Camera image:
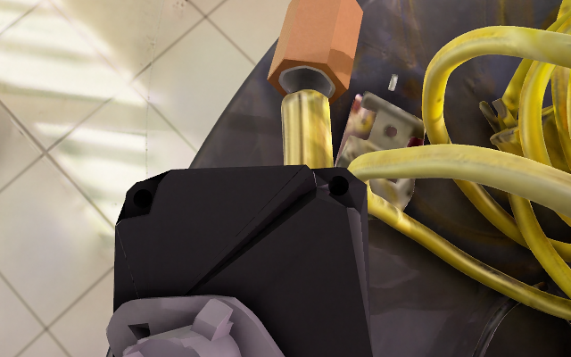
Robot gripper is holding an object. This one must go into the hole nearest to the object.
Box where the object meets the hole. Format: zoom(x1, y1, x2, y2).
zoom(240, 30, 380, 170)
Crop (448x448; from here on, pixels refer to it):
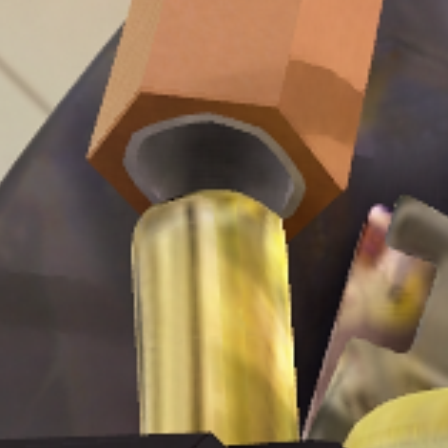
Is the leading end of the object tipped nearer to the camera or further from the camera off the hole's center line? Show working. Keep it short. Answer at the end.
If it were straight, the object would be seen about 54° from end-on
It's seen about 70° from end-on
Its rear end leans 70 - 54 = 16° further from the camera, so its leading end points nearer to the camera
Answer: Nearer
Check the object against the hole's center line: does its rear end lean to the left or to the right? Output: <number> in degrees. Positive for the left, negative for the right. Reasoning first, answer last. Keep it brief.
Leading end at (205, 199)
20 mm back along its center line: (215, 361)
If it were straight, that would be at (171, 338)
The difference has a component of 48.6 px to the right
At about 8.62 px/mm, that's 48.6 / 8.62 = 5.6 mm
Its rear end leans asin(5.6 / 20) = 16° that way, so its leading end points to the left
Answer: -16
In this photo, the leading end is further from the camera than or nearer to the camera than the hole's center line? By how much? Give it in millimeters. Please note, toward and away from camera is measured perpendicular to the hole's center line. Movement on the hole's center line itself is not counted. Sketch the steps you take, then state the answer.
Leading end at (205, 199), hole at (213, 175)
Gap along the axis ≈ 3.9 mm
Pushed straight in, it lands at (211, 173)
Its miss has a component of 1.7 px nearer to the camera
Scale that way ≈ 5.11 px/mm
Offset = 1.7 / 5.11 = 0.3 mm
Answer: Nearer, 0.3 mm
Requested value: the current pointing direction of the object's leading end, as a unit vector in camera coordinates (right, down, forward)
[-0.05, -0.98, 0.18]
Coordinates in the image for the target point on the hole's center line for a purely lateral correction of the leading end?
(207, 201)
